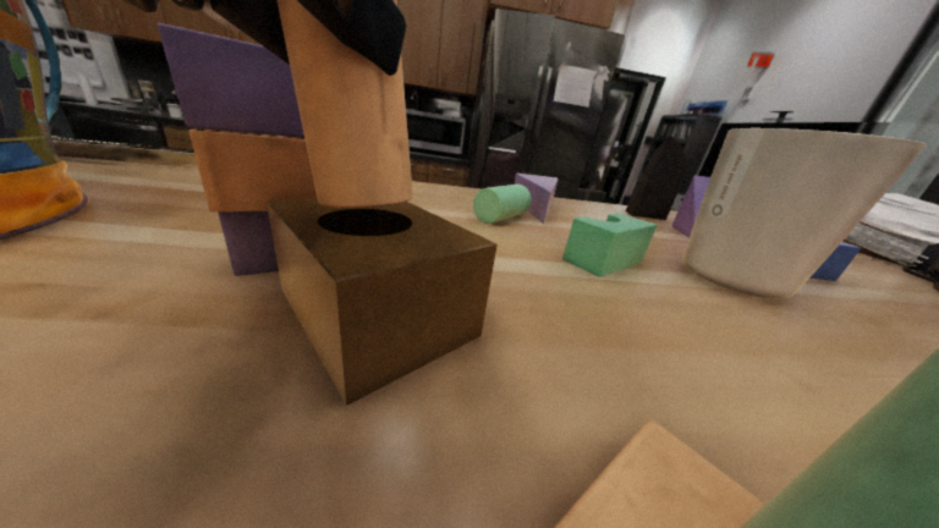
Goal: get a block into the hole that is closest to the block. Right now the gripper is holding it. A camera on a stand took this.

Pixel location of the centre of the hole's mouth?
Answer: (367, 220)
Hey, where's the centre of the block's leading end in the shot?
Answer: (368, 199)
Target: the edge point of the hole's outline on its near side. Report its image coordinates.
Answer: (367, 236)
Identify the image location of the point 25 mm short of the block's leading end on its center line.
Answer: (359, 136)
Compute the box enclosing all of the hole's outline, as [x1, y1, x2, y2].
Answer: [317, 208, 412, 236]
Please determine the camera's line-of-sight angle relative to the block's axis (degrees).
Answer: 82
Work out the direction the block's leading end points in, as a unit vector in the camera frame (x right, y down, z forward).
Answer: [0.01, 0.93, 0.37]
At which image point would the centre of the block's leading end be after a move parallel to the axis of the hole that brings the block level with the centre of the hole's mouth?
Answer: (368, 220)
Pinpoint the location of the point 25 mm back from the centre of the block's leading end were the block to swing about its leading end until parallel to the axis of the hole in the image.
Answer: (366, 136)
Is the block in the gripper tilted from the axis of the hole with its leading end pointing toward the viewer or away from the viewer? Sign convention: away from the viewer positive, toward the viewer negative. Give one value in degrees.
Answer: -6
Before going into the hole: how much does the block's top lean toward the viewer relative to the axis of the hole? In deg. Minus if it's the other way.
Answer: -6
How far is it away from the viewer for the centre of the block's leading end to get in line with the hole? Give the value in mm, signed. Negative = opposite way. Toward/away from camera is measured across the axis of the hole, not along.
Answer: 0
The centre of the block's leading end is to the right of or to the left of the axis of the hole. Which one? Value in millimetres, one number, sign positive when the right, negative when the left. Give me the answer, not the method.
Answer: 0
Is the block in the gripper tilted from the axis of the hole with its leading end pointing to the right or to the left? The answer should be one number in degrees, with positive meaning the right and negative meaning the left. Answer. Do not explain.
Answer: 6
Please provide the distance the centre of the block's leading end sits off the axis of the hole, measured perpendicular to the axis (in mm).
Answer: 0
